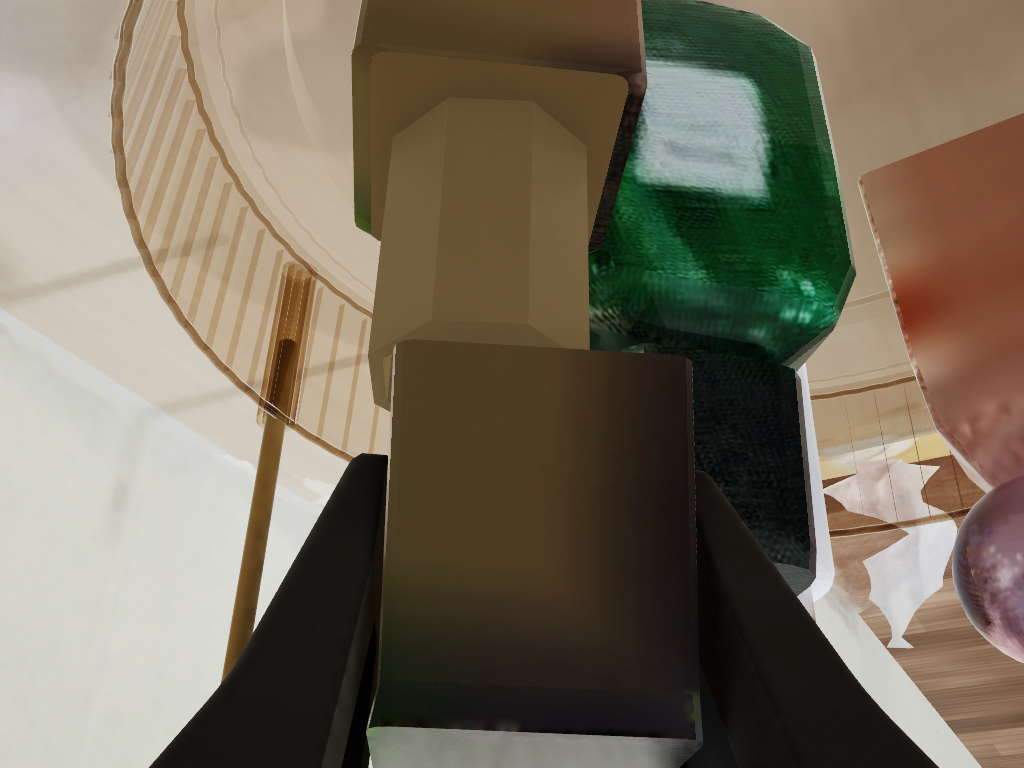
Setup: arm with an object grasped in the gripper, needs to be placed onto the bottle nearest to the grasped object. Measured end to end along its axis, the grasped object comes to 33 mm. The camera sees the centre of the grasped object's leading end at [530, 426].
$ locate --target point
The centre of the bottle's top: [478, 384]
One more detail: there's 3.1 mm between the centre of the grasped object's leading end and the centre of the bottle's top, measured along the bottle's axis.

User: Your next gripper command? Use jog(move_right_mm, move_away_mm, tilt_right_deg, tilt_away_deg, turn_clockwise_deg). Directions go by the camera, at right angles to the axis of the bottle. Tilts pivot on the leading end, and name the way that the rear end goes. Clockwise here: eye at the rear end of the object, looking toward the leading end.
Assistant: jog(-5.5, -2.7, 0, -3, 0)

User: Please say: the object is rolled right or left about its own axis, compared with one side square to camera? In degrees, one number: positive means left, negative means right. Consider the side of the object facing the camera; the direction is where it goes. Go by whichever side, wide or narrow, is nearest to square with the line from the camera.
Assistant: -5

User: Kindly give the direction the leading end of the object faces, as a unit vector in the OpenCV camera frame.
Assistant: [0.03, -0.87, 0.49]

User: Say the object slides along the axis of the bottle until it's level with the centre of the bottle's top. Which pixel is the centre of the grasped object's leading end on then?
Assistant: [531, 400]

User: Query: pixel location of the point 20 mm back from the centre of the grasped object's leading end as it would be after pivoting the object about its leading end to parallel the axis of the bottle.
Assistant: [527, 612]
